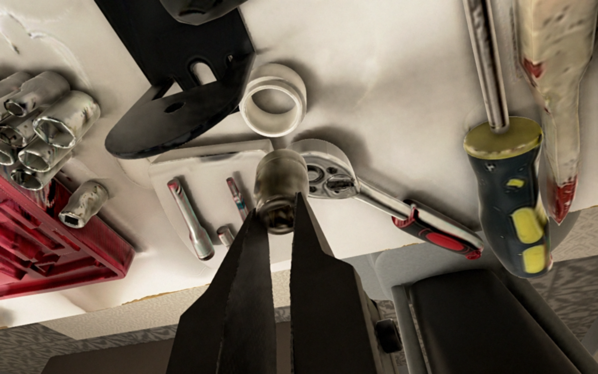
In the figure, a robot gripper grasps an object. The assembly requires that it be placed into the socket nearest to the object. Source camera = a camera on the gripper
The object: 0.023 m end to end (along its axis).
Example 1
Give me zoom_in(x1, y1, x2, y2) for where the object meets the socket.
zoom_in(150, 40, 360, 250)
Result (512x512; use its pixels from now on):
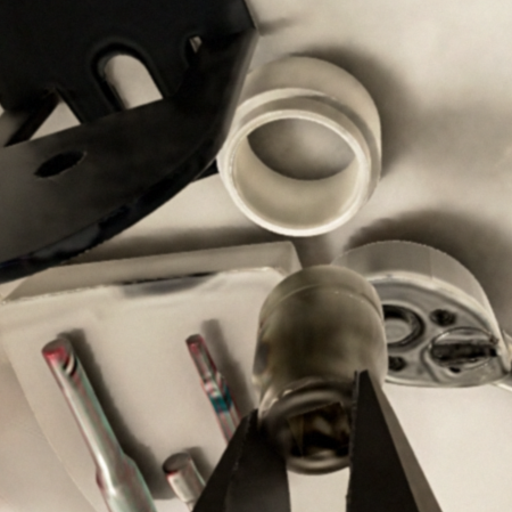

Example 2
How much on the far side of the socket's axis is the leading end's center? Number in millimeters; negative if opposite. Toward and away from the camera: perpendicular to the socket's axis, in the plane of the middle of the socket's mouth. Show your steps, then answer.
Leading end at [321, 320], socket at [297, 176]
Gap along the axis ≈ 27.6 mm
Pushed straight in, it lands at [328, 219]
Its miss has a component of 38.9 px further from the camera
Scale that way ≈ 5.19 px/mm
Offset = 38.9 / 5.19 = 7.5 mm
Answer: 7.5

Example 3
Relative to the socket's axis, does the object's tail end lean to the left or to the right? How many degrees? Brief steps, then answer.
Leading end at [321, 320]
20 mm back along its center line: [325, 422]
If it were straight, that would be at [313, 422]
The difference has a component of 11.9 px to the right
At about 7.97 px/mm, that's 11.9 / 7.97 = 1.5 mm
Its tail end leans asin(1.5 / 20) = 4° that way, so its leading end points to the left
Answer: 4° right

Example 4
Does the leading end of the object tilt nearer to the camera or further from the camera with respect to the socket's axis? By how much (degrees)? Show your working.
If it were straight, the object would be seen about 40° from end-on
It's seen about 39° from end-on
Its tail end leans 40 - 39 = 1° nearer to the camera, so its leading end points further from the camera
Answer: 1° further

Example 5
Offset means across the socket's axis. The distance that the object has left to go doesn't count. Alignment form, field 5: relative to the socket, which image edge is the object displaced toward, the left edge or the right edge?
Right edge

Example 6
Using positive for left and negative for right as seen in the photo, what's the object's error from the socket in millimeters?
-6.0 mm

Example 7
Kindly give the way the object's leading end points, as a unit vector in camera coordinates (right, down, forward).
[-0.07, -0.67, 0.74]

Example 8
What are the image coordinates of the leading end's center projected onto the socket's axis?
[283, 274]

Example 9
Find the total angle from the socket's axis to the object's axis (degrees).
4
